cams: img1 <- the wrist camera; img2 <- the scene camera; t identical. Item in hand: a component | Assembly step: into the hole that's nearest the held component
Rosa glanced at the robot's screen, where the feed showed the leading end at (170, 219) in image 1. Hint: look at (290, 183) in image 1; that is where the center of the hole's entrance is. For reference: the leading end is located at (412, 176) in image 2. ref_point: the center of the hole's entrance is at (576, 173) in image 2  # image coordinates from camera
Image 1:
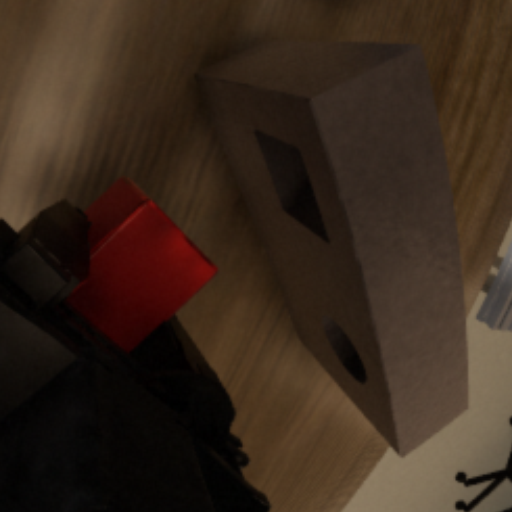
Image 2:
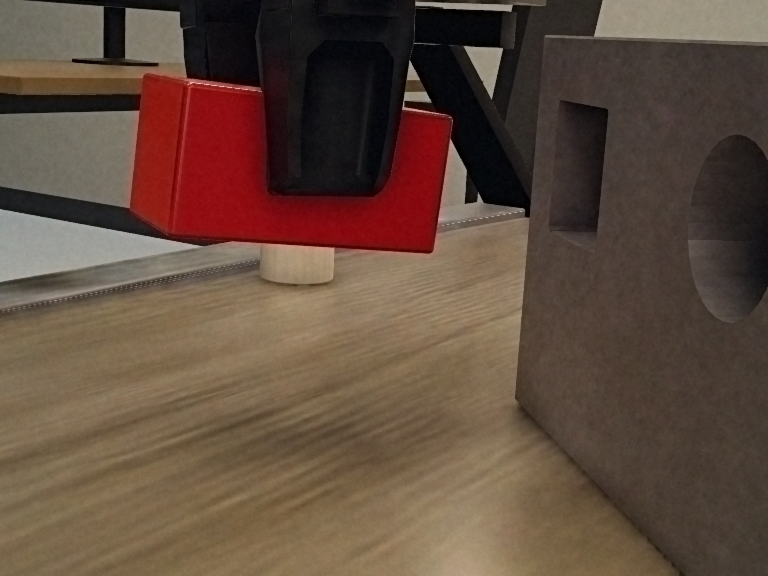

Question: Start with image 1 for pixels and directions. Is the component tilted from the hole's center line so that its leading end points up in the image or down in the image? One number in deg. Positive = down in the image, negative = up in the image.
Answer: -16.9
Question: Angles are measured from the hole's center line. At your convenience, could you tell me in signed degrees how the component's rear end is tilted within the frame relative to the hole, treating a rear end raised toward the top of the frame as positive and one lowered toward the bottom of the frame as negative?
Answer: -16.9°
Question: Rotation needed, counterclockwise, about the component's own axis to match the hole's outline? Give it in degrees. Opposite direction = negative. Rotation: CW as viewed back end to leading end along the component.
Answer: -0.4
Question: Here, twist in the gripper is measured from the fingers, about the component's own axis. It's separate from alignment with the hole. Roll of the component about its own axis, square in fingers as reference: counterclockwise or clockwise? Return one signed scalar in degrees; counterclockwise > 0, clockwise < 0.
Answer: -5.1
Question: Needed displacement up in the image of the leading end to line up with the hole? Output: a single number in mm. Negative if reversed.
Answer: -7.0
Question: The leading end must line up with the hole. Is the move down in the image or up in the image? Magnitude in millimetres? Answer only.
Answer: 7.0 mm down
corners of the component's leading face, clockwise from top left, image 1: (124, 172), (150, 196), (221, 271), (185, 236)
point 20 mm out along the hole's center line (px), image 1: (233, 214)
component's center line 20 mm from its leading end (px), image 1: (120, 266)
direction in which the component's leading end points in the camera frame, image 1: [0.72, -0.68, 0.13]
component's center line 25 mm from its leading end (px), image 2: (314, 167)
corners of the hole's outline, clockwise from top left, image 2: (559, 99), (608, 109), (595, 254), (548, 230)
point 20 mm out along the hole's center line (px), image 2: (493, 171)
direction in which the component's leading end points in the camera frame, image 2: [0.88, 0.04, 0.47]
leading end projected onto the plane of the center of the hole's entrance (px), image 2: (566, 181)
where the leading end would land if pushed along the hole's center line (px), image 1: (279, 163)
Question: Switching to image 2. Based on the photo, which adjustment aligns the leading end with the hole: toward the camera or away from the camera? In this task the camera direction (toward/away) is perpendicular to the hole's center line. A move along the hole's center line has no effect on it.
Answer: toward
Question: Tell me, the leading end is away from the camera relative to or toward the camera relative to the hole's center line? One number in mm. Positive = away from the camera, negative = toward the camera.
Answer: +6.7
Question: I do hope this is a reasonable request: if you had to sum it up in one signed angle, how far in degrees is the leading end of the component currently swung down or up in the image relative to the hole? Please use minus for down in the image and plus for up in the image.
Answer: -3.4°
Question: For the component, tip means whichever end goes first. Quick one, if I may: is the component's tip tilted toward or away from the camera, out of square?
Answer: Away
